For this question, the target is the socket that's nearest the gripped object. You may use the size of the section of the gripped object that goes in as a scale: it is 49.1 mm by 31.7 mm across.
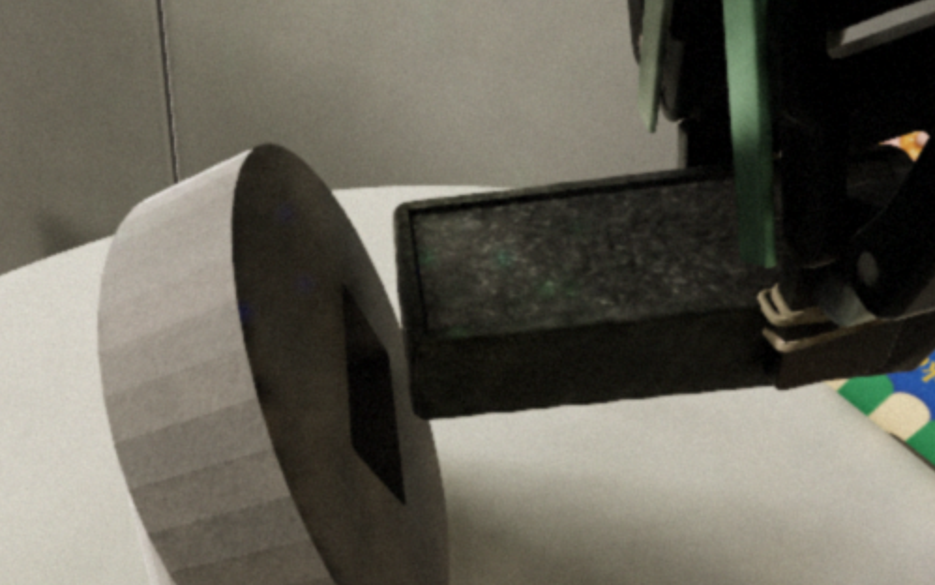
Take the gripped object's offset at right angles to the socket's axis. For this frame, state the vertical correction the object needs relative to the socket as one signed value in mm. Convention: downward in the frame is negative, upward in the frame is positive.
-17.3 mm

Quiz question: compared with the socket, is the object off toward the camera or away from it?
Away from it

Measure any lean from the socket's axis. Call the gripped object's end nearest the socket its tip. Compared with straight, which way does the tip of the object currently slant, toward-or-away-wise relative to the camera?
Toward the camera

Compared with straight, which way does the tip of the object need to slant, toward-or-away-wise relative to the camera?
Away from the camera

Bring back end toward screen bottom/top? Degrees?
Toward screen top, 12°

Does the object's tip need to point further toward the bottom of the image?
Yes

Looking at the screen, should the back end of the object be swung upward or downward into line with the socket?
upward
